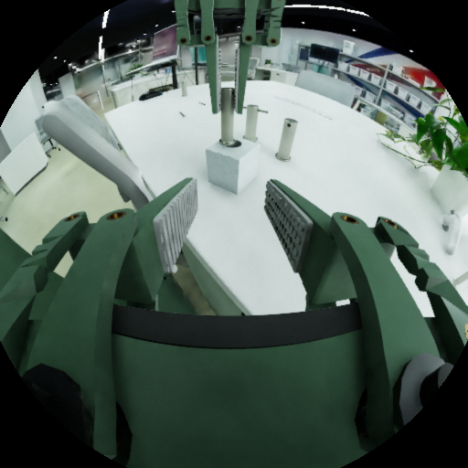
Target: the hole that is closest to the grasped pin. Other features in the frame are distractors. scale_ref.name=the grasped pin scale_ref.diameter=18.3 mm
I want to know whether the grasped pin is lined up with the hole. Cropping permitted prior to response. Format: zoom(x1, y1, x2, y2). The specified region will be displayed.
zoom(180, 70, 280, 170)
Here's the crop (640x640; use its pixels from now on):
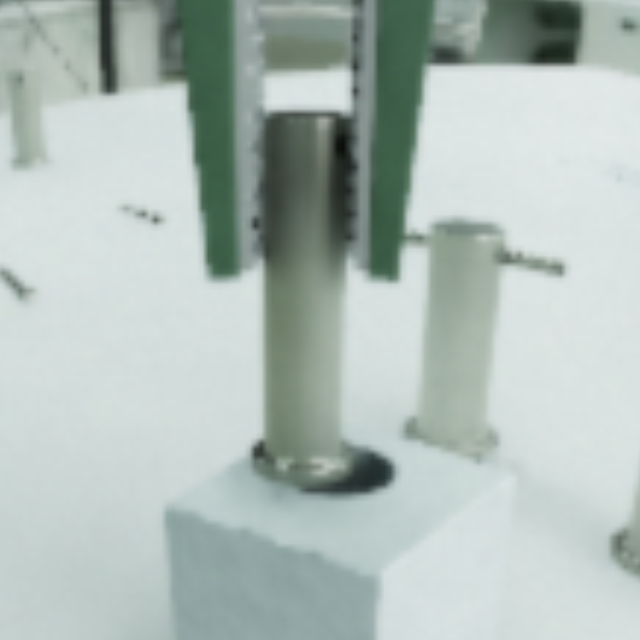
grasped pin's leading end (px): (302, 466)
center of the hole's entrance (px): (336, 469)
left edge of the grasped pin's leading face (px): (250, 466)
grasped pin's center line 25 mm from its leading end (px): (303, 336)
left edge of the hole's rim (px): (275, 468)
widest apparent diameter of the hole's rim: 120 px
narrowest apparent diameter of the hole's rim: 52 px
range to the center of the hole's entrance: 21.1 cm
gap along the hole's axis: 1.4 mm
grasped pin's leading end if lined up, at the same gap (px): (336, 462)
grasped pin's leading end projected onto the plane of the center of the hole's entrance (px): (302, 473)
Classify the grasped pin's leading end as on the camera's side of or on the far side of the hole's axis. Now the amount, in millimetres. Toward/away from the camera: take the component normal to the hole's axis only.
Hard to tell from this view: probably between 4.0 mm to the camera's side and 7.0 mm to the far side. I'd look again from closer, or from another side.
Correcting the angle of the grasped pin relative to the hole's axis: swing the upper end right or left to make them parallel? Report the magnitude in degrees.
0.3° right
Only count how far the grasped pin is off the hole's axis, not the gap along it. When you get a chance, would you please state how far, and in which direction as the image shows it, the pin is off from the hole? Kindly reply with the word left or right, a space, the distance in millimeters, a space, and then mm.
left 5.9 mm
